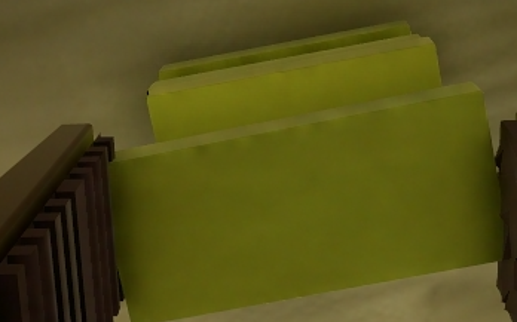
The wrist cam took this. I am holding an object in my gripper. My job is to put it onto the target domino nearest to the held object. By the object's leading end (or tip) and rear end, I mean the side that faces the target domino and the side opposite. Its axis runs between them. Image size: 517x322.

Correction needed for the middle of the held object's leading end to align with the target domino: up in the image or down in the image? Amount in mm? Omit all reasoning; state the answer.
0.4 mm down

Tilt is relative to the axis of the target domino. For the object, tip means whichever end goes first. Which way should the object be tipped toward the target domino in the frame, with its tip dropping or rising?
rising

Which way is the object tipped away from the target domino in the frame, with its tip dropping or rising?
dropping

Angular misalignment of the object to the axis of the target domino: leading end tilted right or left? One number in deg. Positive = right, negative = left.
+1

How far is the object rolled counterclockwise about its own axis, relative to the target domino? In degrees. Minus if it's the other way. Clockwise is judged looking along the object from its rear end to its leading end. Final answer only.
+1

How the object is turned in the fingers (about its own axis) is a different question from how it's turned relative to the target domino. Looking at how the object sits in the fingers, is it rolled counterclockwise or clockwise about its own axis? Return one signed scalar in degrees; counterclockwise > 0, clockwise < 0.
+10

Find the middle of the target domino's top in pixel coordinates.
(300, 132)

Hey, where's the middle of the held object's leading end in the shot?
(302, 196)

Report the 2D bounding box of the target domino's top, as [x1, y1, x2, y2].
[144, 41, 457, 219]

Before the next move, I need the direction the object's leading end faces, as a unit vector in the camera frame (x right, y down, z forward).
[0.05, -0.18, 0.98]

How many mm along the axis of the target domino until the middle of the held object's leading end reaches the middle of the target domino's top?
Unclear when looking along the axis: probably 25 to 41 mm. A side view would settle it.

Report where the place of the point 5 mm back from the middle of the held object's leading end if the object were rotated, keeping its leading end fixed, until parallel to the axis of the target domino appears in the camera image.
(302, 209)

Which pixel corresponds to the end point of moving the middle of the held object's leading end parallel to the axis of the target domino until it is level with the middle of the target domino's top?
(301, 130)
